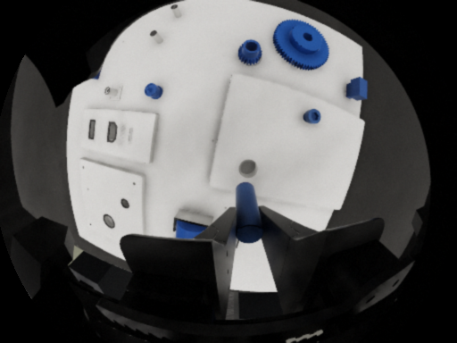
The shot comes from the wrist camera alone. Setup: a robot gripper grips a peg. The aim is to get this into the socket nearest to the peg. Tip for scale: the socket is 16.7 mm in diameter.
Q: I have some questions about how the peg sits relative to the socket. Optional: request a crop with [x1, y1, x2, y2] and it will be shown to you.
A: [190, 140, 310, 260]
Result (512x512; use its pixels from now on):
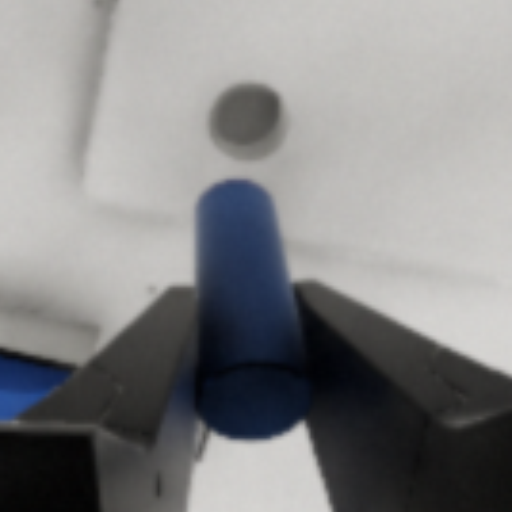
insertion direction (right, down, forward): [0.02, -0.24, 0.97]
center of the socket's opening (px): (249,122)
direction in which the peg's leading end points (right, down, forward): [0.03, -0.42, 0.91]
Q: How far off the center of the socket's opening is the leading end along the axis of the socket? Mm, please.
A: Can't tell exactly from nearly end-on: probably 2 to 17 mm. A look from the side would settle it.
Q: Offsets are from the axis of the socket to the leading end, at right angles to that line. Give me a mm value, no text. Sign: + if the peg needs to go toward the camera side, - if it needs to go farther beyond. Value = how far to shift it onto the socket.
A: 12.8
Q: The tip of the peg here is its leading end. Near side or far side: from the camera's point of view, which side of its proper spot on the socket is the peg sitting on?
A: Far side
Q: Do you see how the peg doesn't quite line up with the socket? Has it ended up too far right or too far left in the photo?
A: It's ended up too far left.
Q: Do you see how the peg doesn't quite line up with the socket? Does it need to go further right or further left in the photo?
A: It needs to go further right.
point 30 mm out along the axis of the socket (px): (266,162)
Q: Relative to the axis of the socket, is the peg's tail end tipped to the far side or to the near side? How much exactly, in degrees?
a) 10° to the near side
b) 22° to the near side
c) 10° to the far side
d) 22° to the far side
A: c
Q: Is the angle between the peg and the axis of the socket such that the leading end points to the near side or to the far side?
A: near side
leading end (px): (235,214)
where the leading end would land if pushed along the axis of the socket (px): (229,189)
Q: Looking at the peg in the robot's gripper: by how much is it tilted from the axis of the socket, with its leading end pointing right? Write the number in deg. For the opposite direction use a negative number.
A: 4
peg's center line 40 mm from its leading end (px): (249,356)
